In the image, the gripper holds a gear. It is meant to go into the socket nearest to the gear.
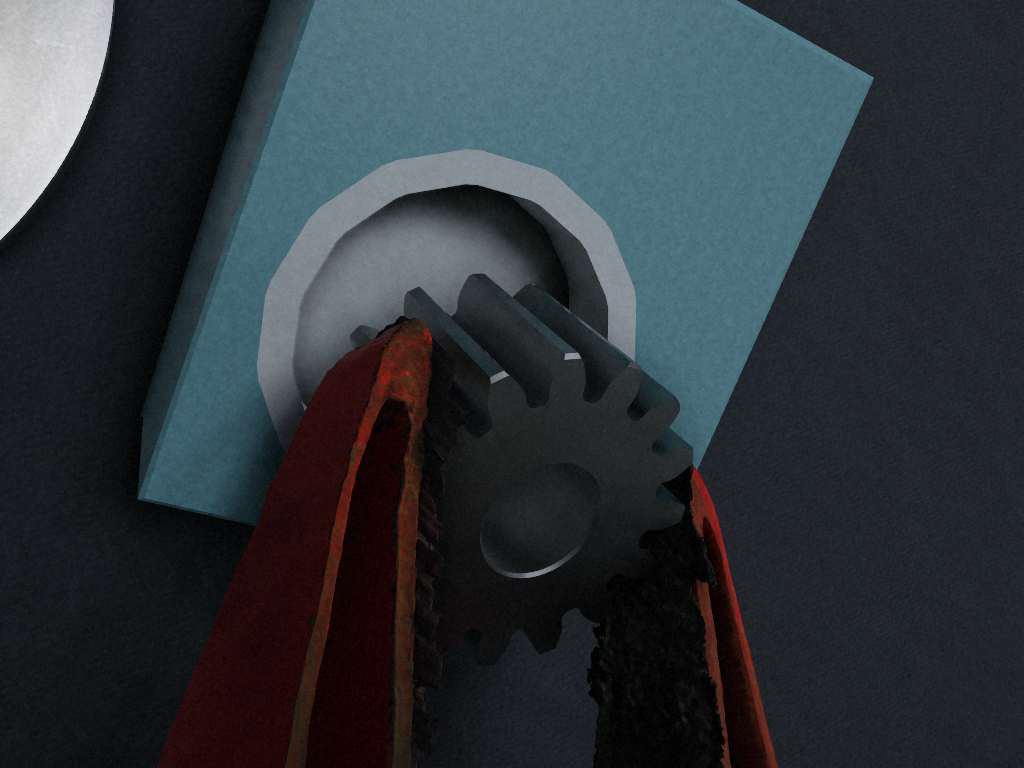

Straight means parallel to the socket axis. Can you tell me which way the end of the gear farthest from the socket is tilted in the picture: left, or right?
Right
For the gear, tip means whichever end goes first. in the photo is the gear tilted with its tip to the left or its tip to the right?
left
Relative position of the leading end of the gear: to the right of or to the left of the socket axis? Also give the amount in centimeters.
0.2 cm left
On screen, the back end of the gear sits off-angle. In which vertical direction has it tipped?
Down
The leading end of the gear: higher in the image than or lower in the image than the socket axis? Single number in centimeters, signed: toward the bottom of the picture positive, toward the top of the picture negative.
0.8
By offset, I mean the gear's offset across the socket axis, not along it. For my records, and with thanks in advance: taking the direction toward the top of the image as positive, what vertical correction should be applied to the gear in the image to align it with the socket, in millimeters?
+8 mm
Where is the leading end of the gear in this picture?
(457, 419)
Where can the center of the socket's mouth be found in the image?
(459, 350)
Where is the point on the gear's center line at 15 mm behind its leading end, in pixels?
(504, 476)
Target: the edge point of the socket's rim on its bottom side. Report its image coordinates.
(461, 500)
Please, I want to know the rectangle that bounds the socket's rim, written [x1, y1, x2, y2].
[293, 184, 608, 499]
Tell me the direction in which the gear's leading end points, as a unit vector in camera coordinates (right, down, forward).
[-0.44, -0.44, 0.79]
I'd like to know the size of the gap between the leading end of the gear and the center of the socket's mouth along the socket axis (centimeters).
0.5
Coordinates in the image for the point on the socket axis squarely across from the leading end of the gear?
(468, 360)
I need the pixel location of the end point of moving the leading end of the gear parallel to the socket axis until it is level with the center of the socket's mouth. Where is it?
(448, 409)
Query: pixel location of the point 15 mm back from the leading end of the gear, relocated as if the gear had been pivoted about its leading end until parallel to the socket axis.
(489, 460)
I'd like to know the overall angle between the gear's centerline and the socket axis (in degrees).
12
